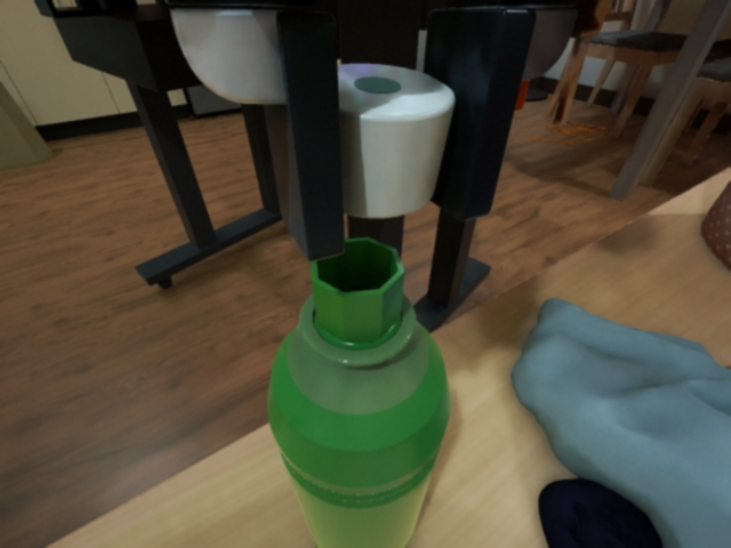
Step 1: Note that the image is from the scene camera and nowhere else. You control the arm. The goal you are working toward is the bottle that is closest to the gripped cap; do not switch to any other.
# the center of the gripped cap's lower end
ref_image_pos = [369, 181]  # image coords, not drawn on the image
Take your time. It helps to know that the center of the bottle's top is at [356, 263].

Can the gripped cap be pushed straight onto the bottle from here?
Not yet. Tilt the gripped cap's top 3.6 degrees left and 5.1 degrees to the far side, pivoting on its leading end. Move the gripped cap 0.0034 m left and 0.0064 m to the near side. Then slide it straight on.

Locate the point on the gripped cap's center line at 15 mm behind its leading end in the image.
[375, 115]

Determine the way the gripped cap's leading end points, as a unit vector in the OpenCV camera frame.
[-0.06, 0.70, 0.71]

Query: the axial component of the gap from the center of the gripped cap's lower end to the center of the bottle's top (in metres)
0.0195

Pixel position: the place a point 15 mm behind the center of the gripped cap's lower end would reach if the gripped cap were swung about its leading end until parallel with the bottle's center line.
[370, 112]

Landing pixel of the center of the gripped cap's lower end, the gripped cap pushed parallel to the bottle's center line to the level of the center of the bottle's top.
[369, 249]
